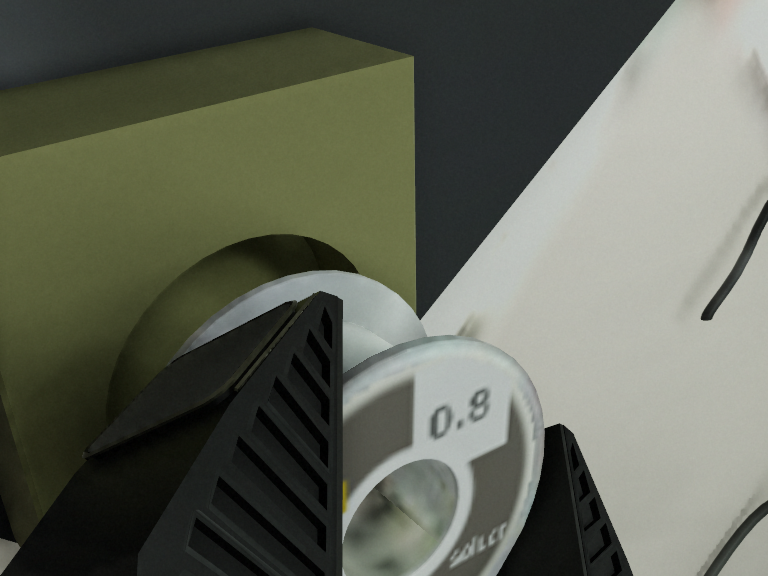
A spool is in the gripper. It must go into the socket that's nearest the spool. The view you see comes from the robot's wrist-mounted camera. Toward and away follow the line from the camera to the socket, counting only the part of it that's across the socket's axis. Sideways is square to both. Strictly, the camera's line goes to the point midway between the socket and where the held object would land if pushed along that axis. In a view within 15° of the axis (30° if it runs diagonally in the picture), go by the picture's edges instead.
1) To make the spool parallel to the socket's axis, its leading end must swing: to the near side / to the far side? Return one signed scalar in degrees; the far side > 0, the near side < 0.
-3
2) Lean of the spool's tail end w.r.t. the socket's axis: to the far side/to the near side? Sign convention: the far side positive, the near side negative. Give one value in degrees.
-3
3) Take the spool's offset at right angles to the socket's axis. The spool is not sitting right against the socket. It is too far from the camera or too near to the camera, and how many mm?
Too near to the camera, by 6.0 mm.
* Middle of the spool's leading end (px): (292, 429)
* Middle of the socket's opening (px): (253, 376)
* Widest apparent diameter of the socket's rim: 312 px
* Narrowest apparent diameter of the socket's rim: 223 px
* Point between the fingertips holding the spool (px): (393, 377)
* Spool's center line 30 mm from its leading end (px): (404, 525)
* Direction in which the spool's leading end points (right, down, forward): [-0.61, -0.33, 0.72]
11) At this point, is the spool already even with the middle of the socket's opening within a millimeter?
No
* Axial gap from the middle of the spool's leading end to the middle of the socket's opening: 22.1 mm
